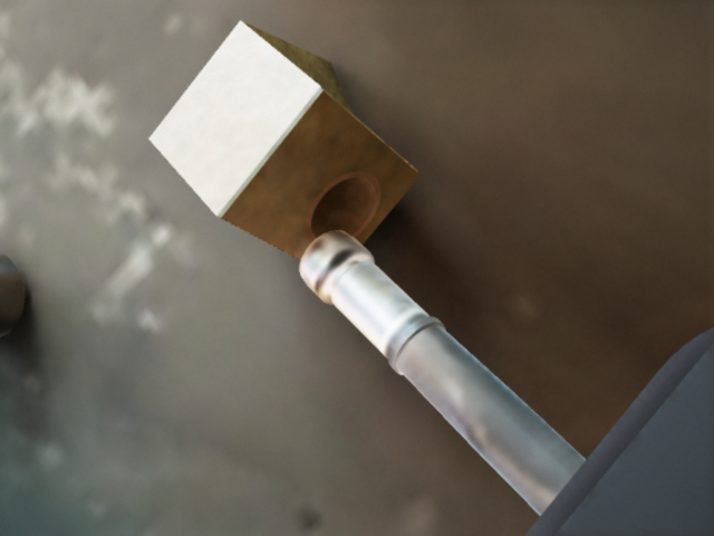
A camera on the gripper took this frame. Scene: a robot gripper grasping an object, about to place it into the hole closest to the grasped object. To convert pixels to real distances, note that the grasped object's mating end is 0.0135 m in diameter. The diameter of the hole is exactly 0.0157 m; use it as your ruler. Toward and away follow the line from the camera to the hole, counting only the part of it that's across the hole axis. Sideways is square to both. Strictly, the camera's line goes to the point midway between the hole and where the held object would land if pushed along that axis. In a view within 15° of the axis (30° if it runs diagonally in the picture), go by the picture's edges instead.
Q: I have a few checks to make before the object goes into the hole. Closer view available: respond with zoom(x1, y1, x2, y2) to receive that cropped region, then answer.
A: zoom(260, 160, 540, 440)
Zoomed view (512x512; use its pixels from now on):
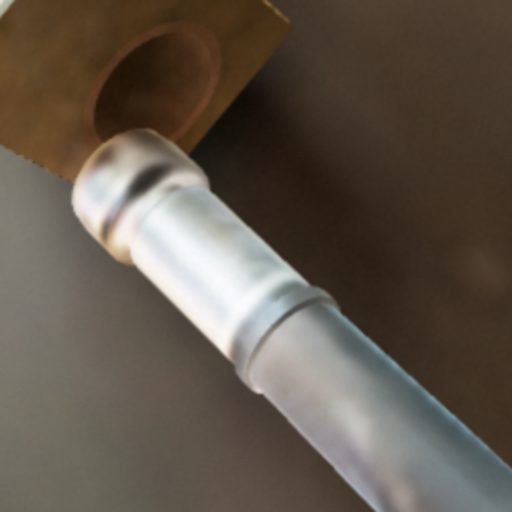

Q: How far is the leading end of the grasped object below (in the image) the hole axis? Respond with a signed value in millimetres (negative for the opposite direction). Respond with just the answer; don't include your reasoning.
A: 9.2

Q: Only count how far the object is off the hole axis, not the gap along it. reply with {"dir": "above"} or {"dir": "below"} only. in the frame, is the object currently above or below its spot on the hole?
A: {"dir": "below"}

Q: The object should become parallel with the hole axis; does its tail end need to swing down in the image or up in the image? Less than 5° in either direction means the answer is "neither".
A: neither

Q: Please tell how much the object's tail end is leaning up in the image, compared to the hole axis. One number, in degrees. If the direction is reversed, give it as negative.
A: 1

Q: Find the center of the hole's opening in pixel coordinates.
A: (153, 93)

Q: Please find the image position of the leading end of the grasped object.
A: (115, 172)

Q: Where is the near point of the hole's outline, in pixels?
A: (121, 59)

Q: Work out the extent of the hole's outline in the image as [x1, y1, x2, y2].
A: [93, 31, 211, 152]

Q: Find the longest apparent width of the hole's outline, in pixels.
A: 143

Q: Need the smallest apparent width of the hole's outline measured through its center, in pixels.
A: 89

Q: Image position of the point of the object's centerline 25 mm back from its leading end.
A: (254, 307)

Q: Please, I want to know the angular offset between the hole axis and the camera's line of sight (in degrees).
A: 52

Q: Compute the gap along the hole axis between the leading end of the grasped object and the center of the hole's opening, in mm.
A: 1.3

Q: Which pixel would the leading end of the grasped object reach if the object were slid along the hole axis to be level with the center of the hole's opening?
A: (108, 165)
